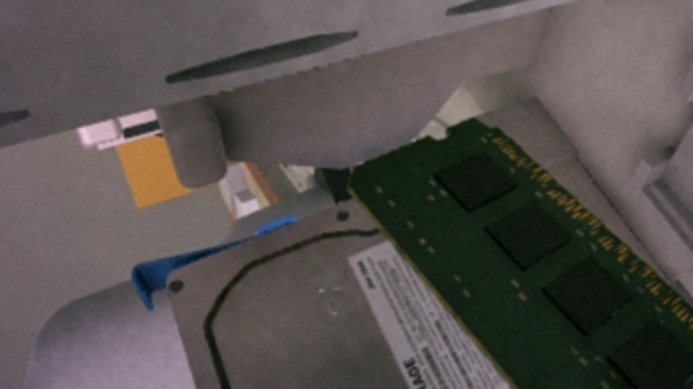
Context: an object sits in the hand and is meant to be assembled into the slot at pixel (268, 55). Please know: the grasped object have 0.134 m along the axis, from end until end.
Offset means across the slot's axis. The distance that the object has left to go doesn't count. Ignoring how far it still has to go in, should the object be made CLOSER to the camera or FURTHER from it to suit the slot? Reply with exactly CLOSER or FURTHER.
CLOSER
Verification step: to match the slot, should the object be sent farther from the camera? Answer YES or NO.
NO
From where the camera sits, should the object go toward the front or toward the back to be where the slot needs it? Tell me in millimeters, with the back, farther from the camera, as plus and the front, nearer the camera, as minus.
-11.6 mm
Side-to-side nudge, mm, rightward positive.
-14.5 mm
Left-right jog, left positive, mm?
14.5 mm
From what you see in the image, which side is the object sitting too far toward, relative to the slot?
The right
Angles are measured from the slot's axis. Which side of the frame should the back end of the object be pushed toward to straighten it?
Left
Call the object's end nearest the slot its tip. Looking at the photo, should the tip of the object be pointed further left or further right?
It should be pointed further right.
